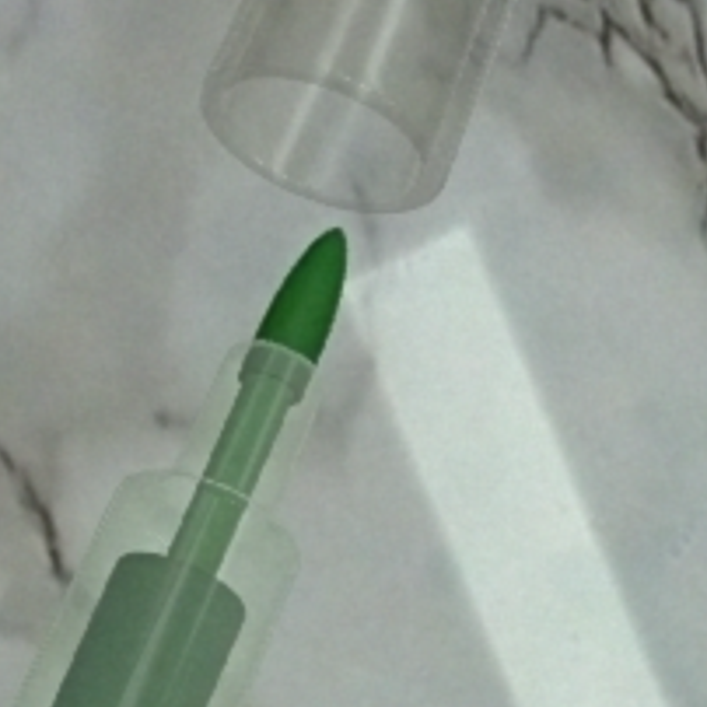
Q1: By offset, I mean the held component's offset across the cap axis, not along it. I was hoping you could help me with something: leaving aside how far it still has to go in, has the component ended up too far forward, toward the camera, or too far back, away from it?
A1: forward
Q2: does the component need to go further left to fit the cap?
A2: yes
